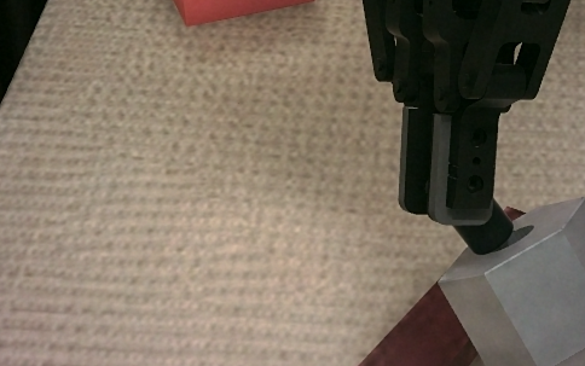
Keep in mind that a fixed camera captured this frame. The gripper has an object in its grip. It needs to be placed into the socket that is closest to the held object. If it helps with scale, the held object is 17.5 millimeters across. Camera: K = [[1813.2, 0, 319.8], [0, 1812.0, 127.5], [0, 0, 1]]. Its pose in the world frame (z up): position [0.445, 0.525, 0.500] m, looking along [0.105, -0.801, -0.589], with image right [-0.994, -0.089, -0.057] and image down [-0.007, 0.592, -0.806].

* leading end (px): (494, 240)
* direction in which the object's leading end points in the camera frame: [0.59, 0.75, 0.30]

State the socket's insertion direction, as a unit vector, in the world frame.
[-0.49, 0.38, -0.78]

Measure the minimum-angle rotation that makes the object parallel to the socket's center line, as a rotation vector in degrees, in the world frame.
[11, -2, -8]

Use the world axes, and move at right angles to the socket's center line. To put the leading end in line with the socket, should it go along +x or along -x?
-x
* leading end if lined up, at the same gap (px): (507, 232)
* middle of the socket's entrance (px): (511, 238)

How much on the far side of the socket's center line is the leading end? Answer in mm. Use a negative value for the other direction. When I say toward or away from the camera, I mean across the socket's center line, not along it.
0.3
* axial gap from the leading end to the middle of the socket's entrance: 2.4 mm

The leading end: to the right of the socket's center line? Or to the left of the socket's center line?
left

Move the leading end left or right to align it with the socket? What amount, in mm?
5.2 mm right
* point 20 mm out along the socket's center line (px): (483, 190)

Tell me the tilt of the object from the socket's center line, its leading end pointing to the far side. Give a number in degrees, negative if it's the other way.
12.2

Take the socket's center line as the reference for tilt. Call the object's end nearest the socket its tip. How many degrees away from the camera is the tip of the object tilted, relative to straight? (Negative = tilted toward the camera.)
12.2°
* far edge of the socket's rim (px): (508, 234)

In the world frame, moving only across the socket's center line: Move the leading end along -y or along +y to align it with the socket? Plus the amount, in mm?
1.4 mm -y
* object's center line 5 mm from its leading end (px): (486, 229)
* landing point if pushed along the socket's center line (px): (498, 245)
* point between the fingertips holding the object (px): (445, 196)

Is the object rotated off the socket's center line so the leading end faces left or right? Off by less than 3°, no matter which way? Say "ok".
right

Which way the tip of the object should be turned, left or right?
It should be turned to the left.
